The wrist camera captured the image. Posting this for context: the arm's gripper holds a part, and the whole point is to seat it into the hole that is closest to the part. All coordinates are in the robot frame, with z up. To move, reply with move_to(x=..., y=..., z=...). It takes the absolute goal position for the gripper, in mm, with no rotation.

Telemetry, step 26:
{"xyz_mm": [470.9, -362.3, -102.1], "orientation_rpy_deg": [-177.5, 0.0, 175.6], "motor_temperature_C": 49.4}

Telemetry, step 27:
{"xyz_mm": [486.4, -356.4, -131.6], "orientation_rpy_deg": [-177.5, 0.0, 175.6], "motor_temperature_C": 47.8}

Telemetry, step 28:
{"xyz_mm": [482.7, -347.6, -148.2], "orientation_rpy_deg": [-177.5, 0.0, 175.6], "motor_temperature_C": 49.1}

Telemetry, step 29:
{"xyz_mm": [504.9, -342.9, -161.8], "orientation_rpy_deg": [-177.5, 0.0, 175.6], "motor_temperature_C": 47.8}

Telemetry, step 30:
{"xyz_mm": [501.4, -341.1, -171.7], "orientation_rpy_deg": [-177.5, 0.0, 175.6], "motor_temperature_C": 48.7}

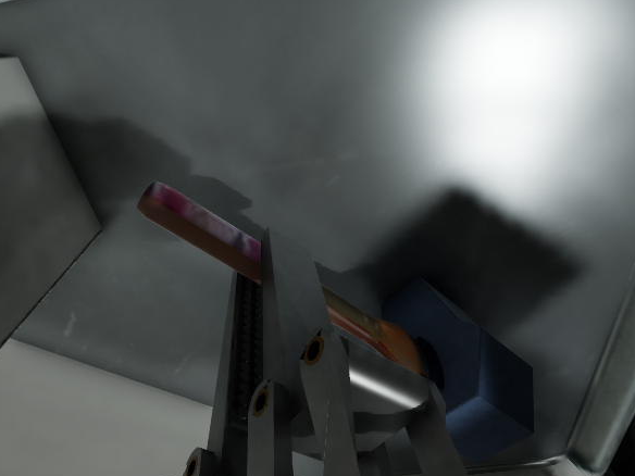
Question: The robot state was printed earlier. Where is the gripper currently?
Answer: [501.4, -341.1, -171.7]
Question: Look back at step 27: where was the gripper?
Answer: [486.4, -356.4, -131.6]
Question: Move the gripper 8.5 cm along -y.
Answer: move_to(x=501.4, y=-426.1, z=-171.7)
